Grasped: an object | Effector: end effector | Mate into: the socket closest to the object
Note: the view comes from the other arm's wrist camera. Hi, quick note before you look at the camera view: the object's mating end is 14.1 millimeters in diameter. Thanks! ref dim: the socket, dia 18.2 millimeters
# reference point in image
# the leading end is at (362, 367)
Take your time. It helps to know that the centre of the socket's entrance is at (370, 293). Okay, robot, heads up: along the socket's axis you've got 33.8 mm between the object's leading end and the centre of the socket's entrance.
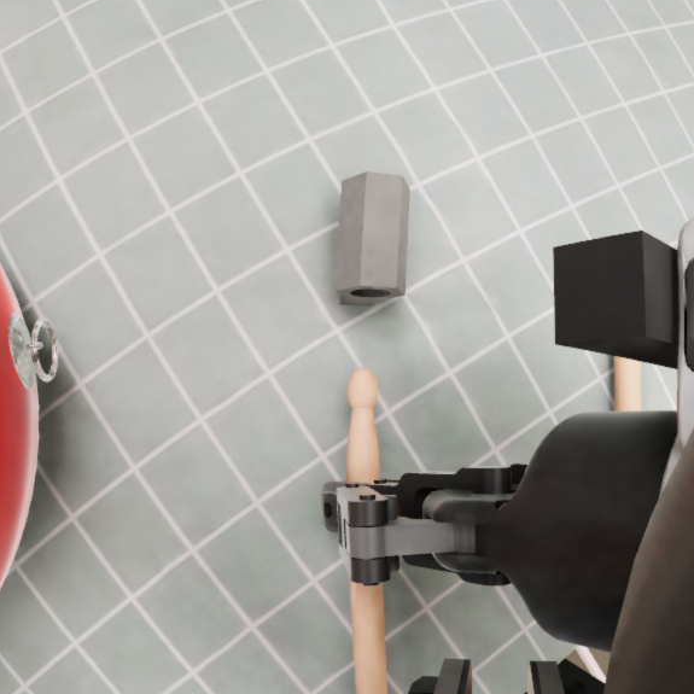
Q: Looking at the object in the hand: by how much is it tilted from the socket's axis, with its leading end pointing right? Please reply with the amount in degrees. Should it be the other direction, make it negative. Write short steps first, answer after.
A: Leading end at (362, 367)
50 mm back along its center line: (363, 480)
If it were straight, that would be at (361, 480)
The difference has a component of 1.8 px right
At about 2.23 px/mm, that's 1.8 / 2.23 = 0.8 mm
Its rear end leans asin(0.8 / 50) = 1° that way, so its leading end points left
So: -1
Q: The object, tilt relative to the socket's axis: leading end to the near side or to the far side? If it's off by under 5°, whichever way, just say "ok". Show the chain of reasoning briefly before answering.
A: If it were straight, the object would be seen about 85° from end-on
It's seen about 85° from end-on
Its rear end leans 85 - 85 = 0°
So: ok
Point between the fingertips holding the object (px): (357, 504)
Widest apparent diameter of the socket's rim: 41 px
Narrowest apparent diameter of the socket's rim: 8 px
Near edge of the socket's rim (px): (370, 289)
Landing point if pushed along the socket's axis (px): (365, 293)
